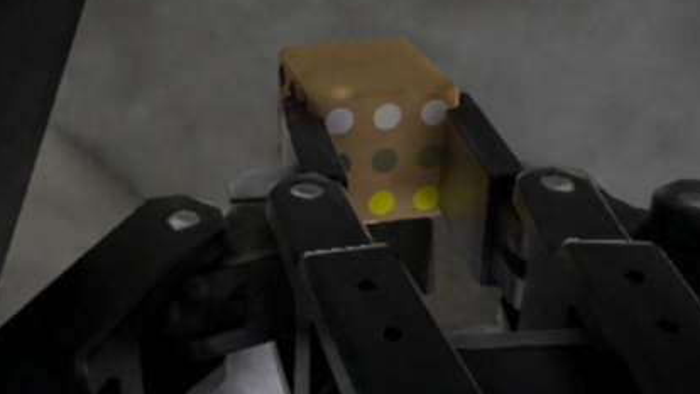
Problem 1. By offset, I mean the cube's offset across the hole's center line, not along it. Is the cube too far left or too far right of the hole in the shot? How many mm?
Left, 2 mm

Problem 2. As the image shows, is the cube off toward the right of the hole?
No

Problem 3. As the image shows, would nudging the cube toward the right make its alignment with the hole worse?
No

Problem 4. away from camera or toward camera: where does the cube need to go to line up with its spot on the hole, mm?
away from camera, 2 mm

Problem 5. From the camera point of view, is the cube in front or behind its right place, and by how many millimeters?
In front, 2 mm

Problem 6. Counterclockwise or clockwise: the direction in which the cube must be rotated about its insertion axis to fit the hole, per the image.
clockwise
